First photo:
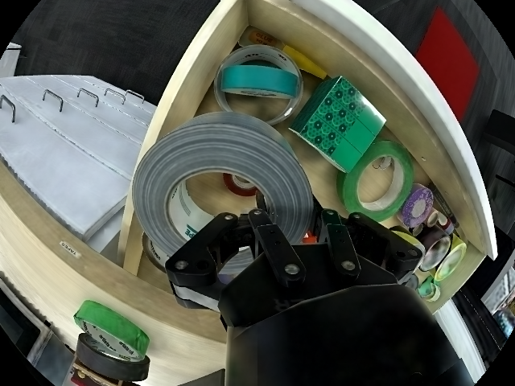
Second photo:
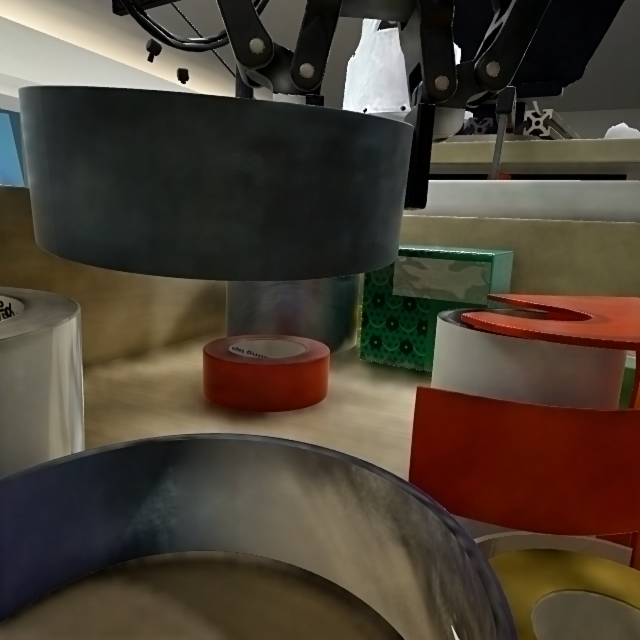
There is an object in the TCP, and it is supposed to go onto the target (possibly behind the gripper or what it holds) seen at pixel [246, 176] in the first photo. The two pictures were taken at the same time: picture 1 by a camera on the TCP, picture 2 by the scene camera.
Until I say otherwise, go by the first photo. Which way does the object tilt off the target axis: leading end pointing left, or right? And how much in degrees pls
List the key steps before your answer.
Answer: Leading end at (225, 186)
30 mm back along its center line: (221, 204)
If it were straight, that would be at (220, 200)
The difference has a component of 2.1 px right
At about 1.24 px/mm, that's 2.1 / 1.24 = 1.7 mm
Its back end leans asin(1.7 / 30) = 3° that way, so its leading end points left
Final answer: 3 degrees left
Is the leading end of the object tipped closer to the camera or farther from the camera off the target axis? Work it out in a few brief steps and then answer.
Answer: If it were straight, the object would be seen about 24° from end-on
It's seen about 30° from end-on
Its back end leans 30 - 24 = 6° farther from the camera, so its leading end points closer to the camera
Final answer: Closer
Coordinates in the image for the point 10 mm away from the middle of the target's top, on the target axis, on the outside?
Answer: (245, 179)
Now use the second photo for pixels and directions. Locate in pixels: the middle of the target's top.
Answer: (267, 347)
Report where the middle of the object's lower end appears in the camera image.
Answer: (228, 238)
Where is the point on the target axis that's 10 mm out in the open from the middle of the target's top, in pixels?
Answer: (267, 324)
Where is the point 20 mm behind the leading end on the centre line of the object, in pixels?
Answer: (229, 188)
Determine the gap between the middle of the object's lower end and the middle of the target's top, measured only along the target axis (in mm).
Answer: 44.8
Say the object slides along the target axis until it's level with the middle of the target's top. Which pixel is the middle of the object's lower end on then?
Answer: (228, 343)
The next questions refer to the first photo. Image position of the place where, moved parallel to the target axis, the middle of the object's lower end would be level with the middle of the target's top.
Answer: (231, 171)
